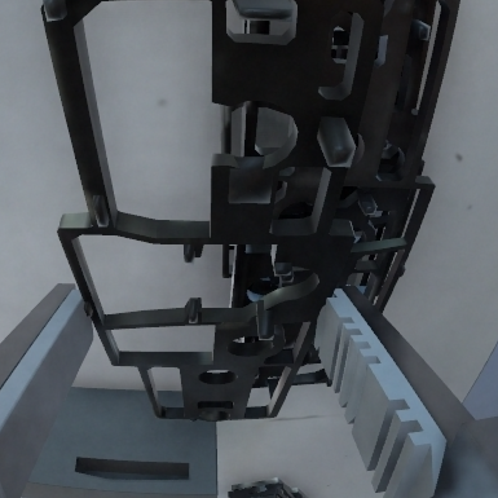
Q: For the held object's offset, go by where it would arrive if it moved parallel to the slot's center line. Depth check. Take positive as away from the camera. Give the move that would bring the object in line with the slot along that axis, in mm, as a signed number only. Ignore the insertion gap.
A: -6.5
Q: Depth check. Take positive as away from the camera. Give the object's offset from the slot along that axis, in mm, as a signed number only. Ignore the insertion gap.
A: +6.5
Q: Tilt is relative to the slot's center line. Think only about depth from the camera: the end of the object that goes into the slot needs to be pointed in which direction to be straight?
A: Toward the camera
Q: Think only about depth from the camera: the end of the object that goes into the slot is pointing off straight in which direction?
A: Away from the camera
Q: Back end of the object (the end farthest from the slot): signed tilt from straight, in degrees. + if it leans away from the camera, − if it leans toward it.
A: -9°
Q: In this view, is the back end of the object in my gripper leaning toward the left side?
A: Yes
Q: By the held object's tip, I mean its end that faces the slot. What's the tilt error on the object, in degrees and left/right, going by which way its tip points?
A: 3° right
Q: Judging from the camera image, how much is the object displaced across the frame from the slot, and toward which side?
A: 31.0 mm toward the right
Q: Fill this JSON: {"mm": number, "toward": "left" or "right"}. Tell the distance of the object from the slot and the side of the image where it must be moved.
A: {"mm": 31.0, "toward": "left"}
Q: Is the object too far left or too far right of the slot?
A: right
